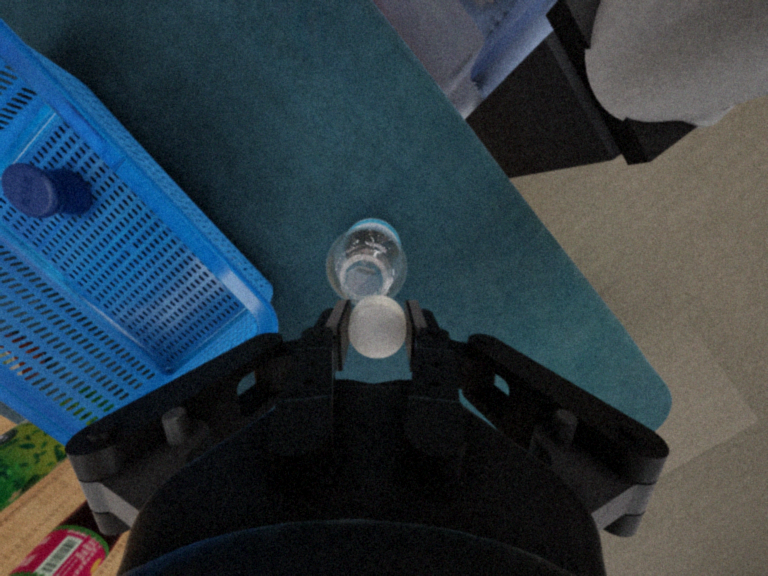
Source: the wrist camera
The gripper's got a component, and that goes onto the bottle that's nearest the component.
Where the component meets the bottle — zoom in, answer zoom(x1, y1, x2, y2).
zoom(300, 250, 440, 390)
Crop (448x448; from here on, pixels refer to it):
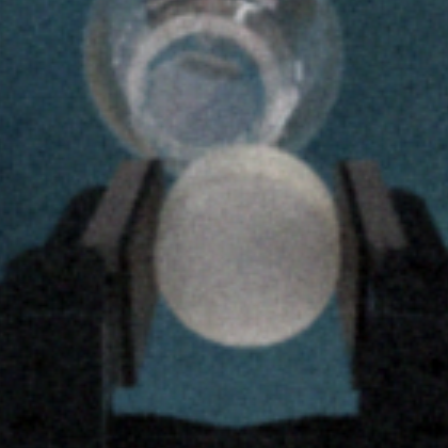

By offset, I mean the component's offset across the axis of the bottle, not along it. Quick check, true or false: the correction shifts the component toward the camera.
True

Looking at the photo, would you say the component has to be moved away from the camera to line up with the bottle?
No
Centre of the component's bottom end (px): (249, 230)
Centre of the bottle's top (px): (198, 116)
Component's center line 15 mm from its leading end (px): (247, 259)
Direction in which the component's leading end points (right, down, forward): [0.00, -0.18, 0.98]
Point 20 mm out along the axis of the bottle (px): (188, 152)
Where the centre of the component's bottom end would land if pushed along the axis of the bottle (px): (251, 197)
